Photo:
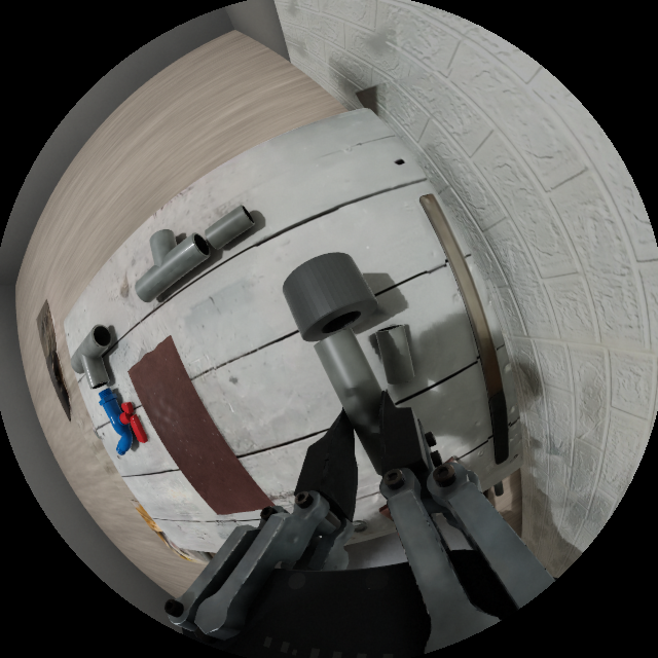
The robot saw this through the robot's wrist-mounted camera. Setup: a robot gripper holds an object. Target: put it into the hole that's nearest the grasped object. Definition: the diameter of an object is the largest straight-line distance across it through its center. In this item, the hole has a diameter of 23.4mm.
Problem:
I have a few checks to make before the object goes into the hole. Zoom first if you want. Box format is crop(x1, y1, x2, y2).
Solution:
crop(240, 270, 450, 480)
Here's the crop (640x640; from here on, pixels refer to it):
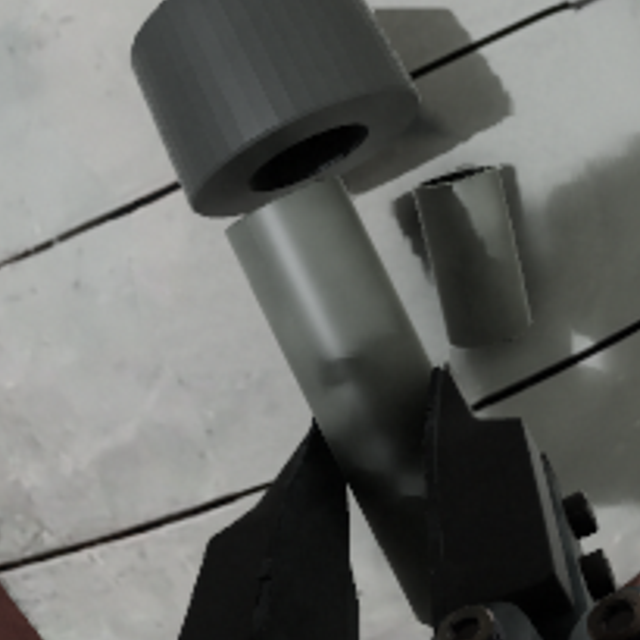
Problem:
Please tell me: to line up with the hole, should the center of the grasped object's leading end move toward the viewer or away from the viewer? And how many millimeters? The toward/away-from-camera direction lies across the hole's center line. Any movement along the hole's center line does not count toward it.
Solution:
3.6 mm away
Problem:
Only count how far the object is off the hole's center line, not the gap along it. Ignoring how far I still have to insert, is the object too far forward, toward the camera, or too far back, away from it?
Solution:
It's too far forward.
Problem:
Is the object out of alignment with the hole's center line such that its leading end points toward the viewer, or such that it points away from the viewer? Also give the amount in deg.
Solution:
7 deg toward
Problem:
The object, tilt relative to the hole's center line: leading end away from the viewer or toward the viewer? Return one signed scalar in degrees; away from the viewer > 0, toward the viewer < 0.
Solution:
-7
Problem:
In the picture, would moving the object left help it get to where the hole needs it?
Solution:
No
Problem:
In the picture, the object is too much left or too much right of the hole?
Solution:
Too much left
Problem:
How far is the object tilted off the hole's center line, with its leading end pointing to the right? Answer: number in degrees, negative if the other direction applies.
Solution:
-1
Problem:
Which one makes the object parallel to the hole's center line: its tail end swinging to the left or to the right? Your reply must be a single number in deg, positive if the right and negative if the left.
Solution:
-1
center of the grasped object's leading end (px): (281, 204)
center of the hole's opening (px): (308, 159)
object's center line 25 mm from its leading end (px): (347, 338)
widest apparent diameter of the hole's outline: 134 px
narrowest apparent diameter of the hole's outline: 37 px
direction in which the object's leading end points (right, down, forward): [-0.44, -0.89, 0.15]
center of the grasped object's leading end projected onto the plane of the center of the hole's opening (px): (267, 173)
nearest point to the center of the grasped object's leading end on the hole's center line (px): (323, 189)
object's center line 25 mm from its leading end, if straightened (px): (346, 340)
